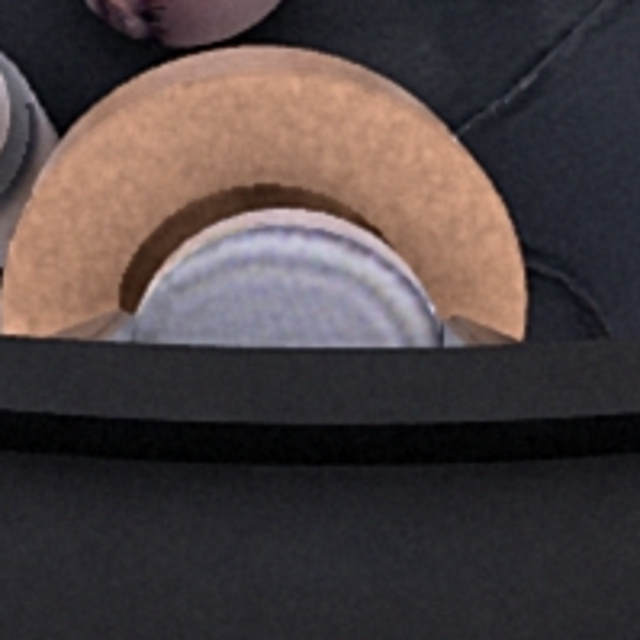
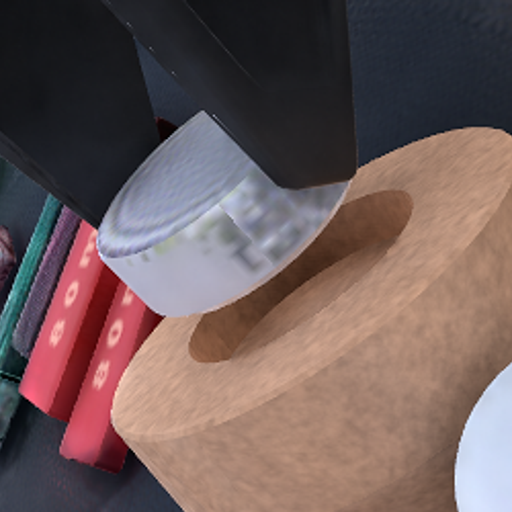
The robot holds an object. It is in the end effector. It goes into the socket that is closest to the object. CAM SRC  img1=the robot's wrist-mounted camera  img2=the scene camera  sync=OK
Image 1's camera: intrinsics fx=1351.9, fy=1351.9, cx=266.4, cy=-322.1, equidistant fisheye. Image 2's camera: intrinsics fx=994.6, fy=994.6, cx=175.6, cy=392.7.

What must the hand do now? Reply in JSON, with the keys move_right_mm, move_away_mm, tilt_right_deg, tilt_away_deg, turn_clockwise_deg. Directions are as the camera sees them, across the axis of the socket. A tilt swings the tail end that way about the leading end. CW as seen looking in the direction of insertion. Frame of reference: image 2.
{"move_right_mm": 1.1, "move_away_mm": -1.7, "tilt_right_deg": 3, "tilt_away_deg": 9, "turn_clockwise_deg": 0}
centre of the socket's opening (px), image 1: (266, 324)
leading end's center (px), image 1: (286, 351)
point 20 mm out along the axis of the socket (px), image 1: (275, 385)
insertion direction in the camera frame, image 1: [-0.06, 0.10, 0.99]
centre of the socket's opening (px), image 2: (295, 274)
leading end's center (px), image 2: (252, 229)
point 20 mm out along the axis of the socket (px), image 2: (213, 162)
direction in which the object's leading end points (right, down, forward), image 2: [0.62, 0.64, 0.44]
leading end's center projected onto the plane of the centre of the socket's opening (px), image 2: (287, 276)
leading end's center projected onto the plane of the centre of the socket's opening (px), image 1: (281, 325)
